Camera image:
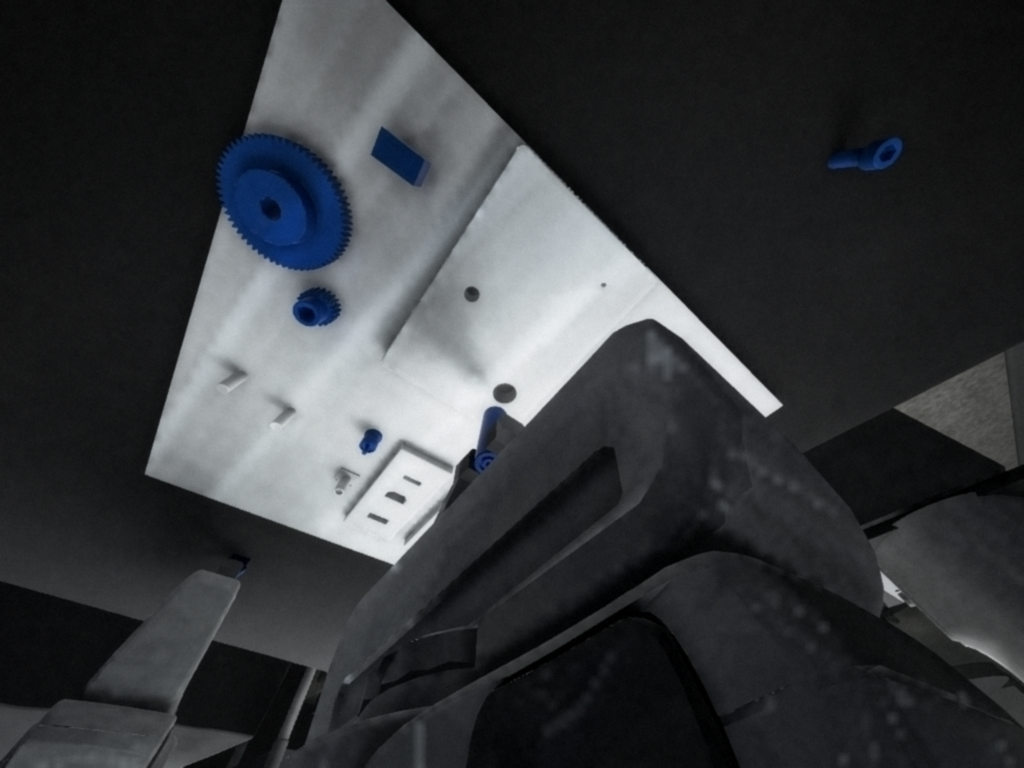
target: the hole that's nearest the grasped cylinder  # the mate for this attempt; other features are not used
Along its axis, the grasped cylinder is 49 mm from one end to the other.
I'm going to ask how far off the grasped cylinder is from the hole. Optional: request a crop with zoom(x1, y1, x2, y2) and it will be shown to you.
zoom(430, 340, 590, 500)
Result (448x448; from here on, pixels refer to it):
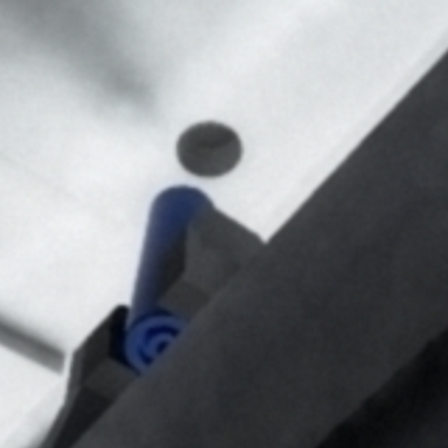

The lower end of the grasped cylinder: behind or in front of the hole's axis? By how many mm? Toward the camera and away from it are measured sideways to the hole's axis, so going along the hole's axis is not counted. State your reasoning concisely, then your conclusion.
Leading end at [183, 214], hole at [209, 150]
Gap along the axis ≈ 19.3 mm
Pushed straight in, it lands at [184, 169]
Its miss has a component of 19.3 px away from the viewer
Scale that way ≈ 3.28 px/mm
Offset = 19.3 / 3.28 = 5.9 mm
Answer: 5.9 mm behind

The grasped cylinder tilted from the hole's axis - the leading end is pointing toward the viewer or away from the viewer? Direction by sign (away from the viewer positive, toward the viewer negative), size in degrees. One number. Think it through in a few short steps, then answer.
If it were straight, the grasped cylinder would be seen about 36° from end-on
It's seen about 31° from end-on
Its tail end leans 36 - 31 = 5° toward the viewer, so its leading end points away from the viewer
Answer: 5

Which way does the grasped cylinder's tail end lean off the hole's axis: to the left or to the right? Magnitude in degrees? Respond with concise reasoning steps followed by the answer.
Leading end at [183, 214]
30 mm back along its center line: [173, 288]
If it were straight, that would be at [180, 299]
The difference has a component of 7.0 px to the left
At about 4.81 px/mm, that's 7.0 / 4.81 = 1.5 mm
Its tail end leans asin(1.5 / 30) = 3° that way, so its leading end points to the right
Answer: 3 deg left

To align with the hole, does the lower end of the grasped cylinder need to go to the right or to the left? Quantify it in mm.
6.3 mm right

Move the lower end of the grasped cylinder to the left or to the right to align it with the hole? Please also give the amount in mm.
6.3 mm right

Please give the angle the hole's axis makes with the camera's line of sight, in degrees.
32
